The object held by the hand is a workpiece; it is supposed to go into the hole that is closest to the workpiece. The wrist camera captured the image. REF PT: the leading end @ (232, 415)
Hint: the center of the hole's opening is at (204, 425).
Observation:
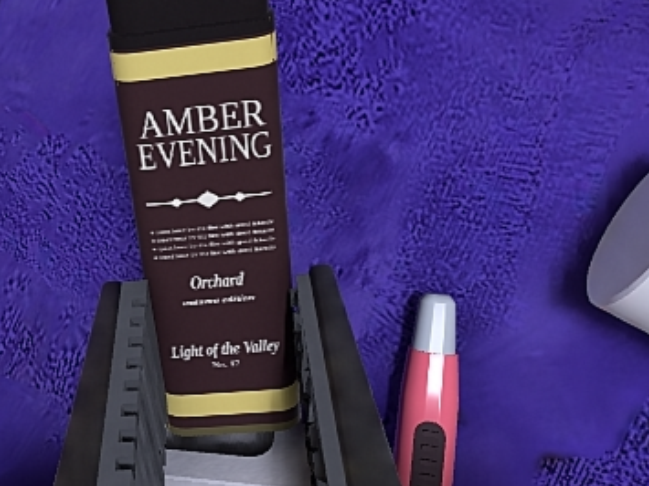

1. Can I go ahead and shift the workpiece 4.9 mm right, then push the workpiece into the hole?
Not yet. That move goes the wrong way. Tilt the workpiece's back end 7° towards the camera, pivoting on its leading end. Twist it 10° clockwise, as seen from its back end. Shift the workpiece 4.9 mm left. Then push it straight in.
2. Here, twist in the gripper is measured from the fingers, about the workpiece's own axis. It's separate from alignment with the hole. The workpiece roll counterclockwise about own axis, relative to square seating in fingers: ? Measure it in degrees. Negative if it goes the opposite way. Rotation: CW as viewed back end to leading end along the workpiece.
+2
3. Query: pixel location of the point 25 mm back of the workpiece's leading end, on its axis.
(218, 290)
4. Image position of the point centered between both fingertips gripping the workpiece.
(221, 330)
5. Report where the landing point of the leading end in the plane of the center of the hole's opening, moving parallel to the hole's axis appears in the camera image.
(232, 423)
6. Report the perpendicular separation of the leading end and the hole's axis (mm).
4.9
